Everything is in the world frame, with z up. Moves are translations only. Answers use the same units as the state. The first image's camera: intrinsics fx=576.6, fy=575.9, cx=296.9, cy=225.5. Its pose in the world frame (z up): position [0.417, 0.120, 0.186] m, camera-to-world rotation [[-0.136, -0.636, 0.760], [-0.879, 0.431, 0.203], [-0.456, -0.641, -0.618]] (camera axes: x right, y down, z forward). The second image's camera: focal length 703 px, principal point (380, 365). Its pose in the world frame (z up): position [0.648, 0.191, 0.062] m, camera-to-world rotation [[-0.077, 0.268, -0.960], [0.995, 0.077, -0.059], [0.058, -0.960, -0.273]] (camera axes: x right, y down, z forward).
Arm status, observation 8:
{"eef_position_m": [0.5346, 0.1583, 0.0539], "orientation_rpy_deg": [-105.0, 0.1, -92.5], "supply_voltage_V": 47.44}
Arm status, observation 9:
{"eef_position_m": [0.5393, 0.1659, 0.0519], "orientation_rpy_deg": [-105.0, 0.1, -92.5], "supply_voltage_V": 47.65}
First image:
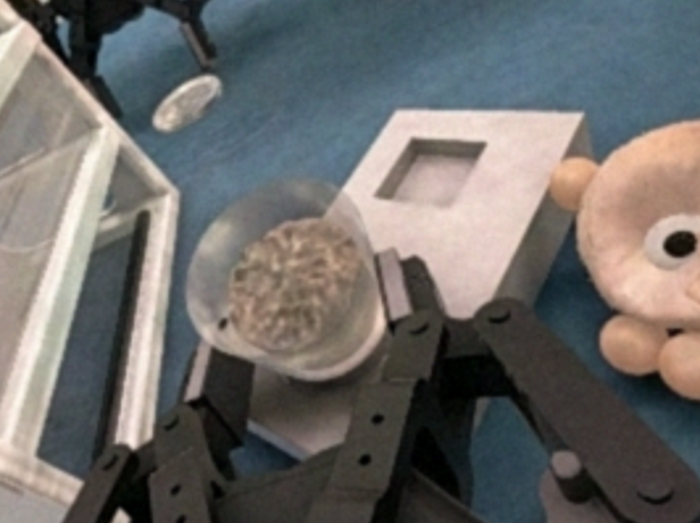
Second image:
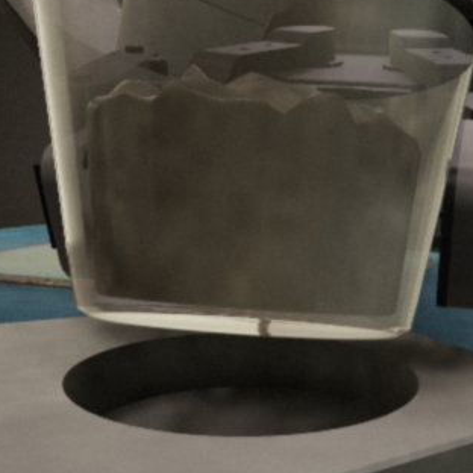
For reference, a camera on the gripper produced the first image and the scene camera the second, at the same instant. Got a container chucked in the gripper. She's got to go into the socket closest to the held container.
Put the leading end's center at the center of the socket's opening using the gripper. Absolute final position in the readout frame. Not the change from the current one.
[0.5394, 0.1658, 0.0446]
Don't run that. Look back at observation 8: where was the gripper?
[0.5346, 0.1583, 0.0539]
